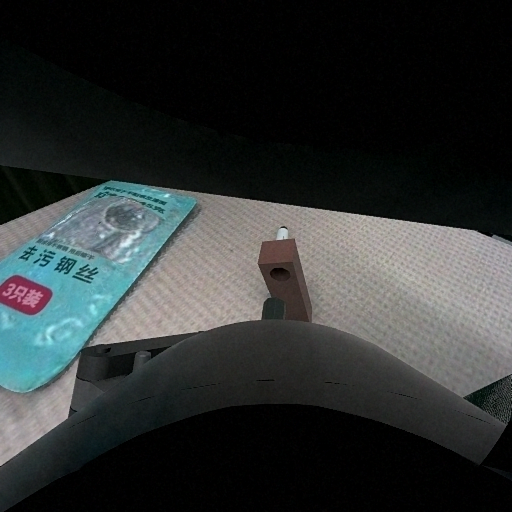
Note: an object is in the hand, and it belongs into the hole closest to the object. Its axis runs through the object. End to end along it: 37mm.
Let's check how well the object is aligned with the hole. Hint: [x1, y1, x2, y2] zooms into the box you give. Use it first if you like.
[210, 230, 310, 330]
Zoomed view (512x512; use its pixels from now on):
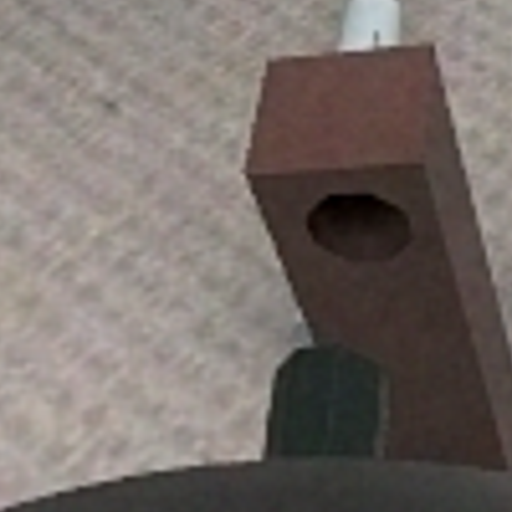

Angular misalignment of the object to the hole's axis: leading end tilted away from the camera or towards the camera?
Away

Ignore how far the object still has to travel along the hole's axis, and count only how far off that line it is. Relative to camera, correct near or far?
Far

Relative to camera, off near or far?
Near

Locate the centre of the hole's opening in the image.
x=359, y=228

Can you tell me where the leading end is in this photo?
x=331, y=381

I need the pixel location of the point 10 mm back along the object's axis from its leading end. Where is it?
x=325, y=438

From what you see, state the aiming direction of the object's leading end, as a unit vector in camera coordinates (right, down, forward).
[0.14, -0.63, 0.76]

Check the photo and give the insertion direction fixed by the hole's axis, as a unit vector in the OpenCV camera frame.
[0.16, -0.71, 0.68]

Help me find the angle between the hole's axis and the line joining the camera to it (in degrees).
50

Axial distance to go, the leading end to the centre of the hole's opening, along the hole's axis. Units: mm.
31 mm

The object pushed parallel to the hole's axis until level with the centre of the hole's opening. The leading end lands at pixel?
x=355, y=211

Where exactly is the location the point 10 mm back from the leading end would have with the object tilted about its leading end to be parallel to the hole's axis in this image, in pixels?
x=322, y=443
